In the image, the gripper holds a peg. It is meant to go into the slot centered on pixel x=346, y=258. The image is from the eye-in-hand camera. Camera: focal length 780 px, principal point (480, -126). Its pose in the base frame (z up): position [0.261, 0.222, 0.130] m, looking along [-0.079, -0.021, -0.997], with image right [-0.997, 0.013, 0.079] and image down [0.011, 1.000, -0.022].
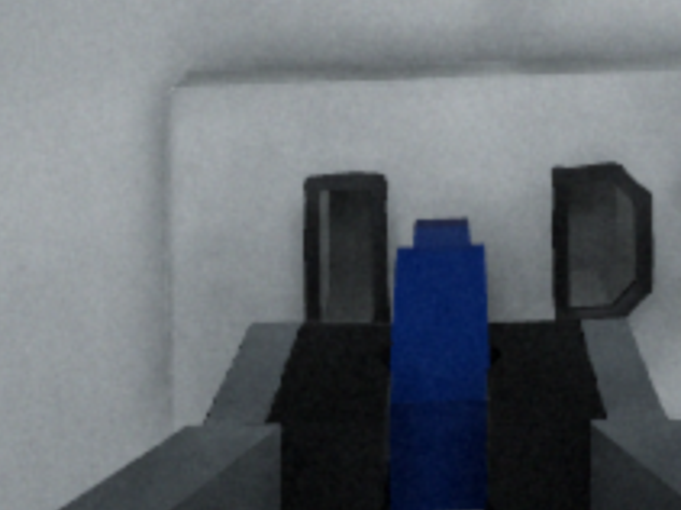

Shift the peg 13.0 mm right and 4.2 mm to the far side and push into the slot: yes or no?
No. That move goes the wrong way. Move the peg 13.0 mm left and 4.2 mm to the far side. Then push it straight in.

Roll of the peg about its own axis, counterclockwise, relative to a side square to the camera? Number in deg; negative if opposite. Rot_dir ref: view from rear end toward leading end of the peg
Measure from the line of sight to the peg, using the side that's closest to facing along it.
1.8

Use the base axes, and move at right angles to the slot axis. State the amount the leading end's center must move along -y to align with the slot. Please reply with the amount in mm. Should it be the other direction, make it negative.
-3.1

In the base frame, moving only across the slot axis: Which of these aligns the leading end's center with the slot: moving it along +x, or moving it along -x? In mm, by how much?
+x, 13.3 mm

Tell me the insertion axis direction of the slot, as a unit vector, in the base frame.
[0.00, 0.00, -1.00]

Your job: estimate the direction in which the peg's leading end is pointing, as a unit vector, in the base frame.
[-0.04, -0.02, -1.00]
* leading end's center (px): (443, 294)
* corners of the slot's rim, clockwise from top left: (318, 190), (372, 188), (373, 326), (320, 329)
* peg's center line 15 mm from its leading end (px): (442, 373)
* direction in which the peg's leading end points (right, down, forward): [-0.04, 0.00, 1.00]
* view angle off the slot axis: 25.1°
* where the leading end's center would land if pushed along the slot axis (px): (439, 232)
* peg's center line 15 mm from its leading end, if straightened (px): (447, 370)
